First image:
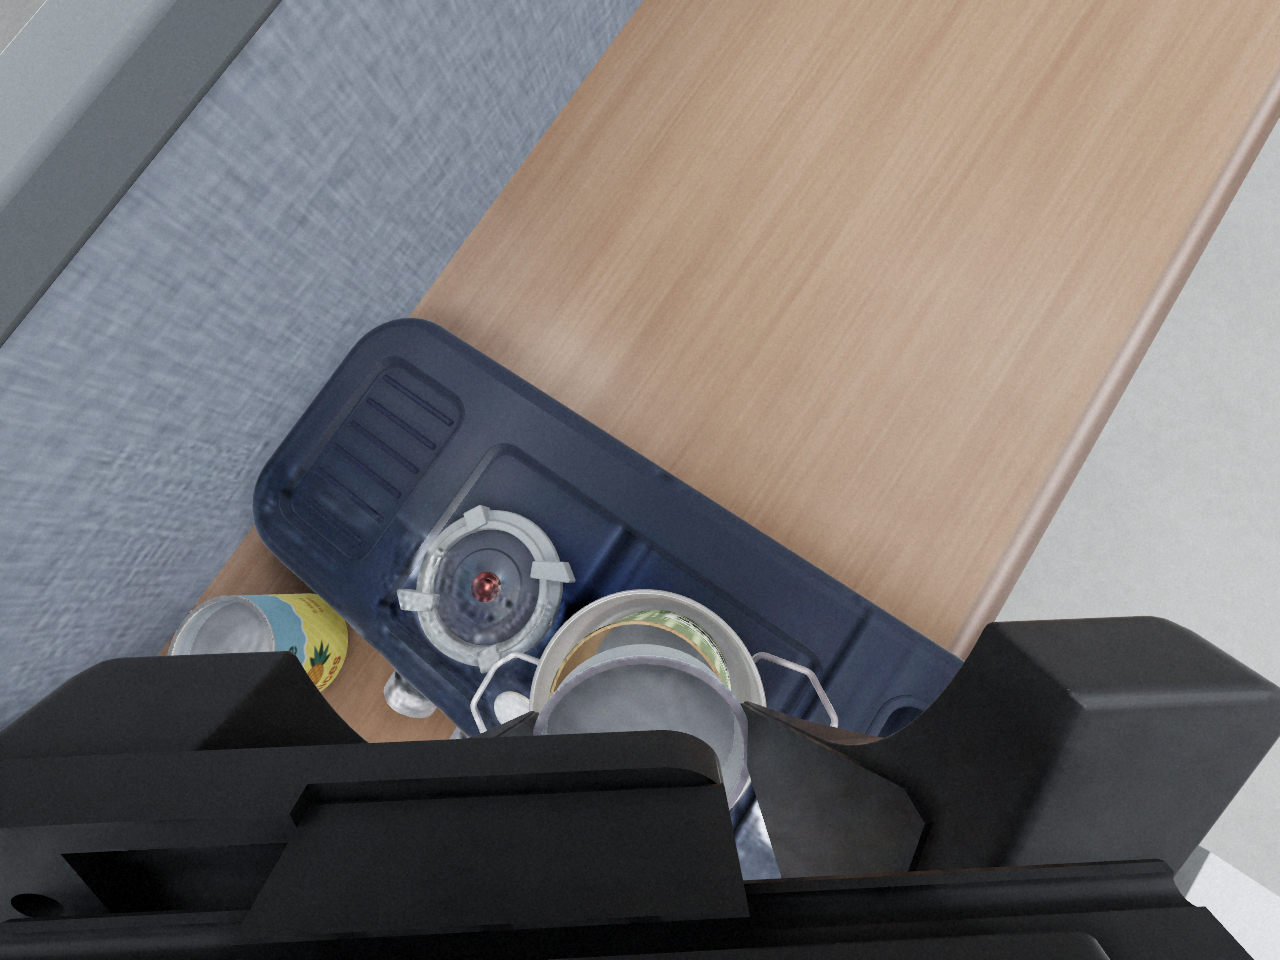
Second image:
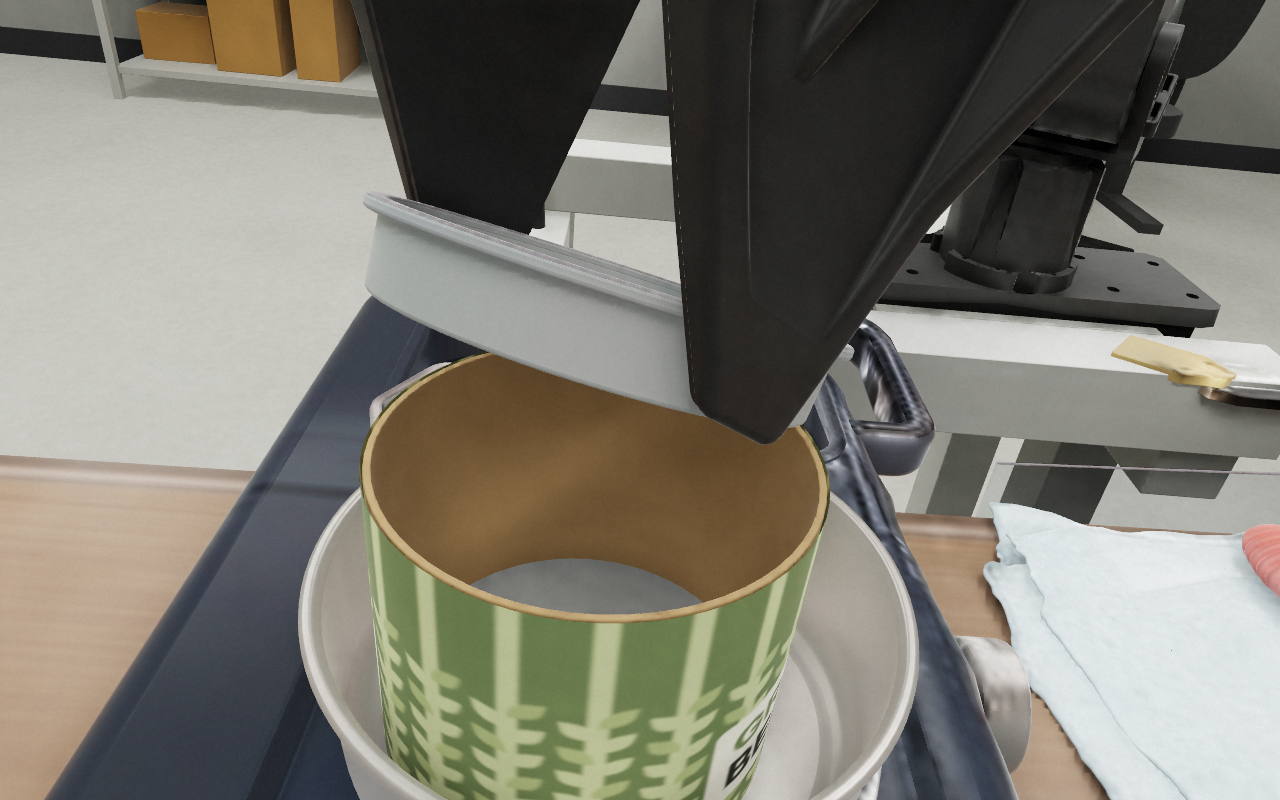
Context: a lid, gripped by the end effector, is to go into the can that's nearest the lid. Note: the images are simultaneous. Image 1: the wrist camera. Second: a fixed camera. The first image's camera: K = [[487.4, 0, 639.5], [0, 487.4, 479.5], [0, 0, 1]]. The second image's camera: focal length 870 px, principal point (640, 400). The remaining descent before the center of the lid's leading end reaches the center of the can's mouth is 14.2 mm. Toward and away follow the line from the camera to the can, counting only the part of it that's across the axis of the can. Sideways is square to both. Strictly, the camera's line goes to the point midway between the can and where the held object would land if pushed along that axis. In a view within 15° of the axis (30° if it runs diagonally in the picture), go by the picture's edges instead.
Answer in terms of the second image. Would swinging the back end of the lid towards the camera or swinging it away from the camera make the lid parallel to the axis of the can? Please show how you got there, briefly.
If it were straight, the lid would be seen about 61° from end-on
It's seen about 83° from end-on
Its back end leans 83 - 61 = 22° away from the camera, so its leading end points towards the camera
=> Towards
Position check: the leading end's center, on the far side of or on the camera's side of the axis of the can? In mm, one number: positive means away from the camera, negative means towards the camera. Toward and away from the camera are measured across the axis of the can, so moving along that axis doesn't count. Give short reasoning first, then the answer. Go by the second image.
The second image: leading end at (590, 348), can at (599, 451)
The first image: leading end at (641, 730), can at (636, 717)
Let g be the gap along the axis, d the offset away from the second image's camera, and s the offset to the right in the second image
s ≈ -2.2 mm
In the second image it looks 13.3 mm out along the axis: 0.81 g + 0.58 d + 0.01 s = 13.3
In the first image it looks 3.1 mm across the axis (right is positive): 1.0 d - 0.03 s = 3.1
Solving: g = 14.3 mm, d = 3.0 mm
=> 3.0
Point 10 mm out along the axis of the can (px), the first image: (631, 726)
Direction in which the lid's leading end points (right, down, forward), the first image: [-0.03, -0.20, 0.98]
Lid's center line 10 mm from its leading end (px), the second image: (613, 275)
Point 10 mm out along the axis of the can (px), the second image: (604, 389)
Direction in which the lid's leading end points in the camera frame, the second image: [-0.31, 0.94, 0.16]
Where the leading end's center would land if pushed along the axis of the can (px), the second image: (584, 437)
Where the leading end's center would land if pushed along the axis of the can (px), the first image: (647, 717)
